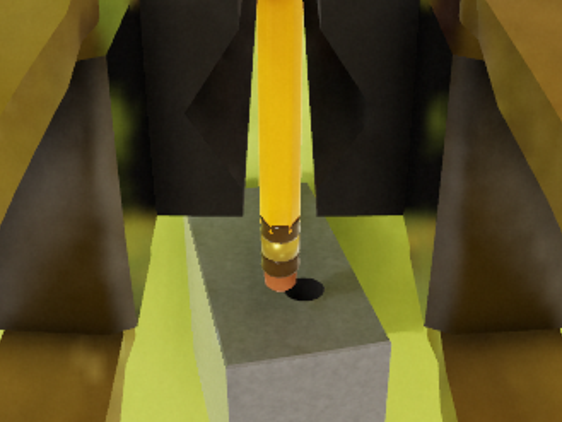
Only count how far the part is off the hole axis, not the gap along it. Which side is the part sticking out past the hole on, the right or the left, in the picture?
left
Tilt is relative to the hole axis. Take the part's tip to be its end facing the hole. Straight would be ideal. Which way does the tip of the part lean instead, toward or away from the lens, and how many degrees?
Away from the lens, 9°
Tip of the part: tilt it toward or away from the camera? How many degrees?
Toward, 9°
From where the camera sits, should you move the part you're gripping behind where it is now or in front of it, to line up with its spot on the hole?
Behind
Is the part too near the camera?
Yes
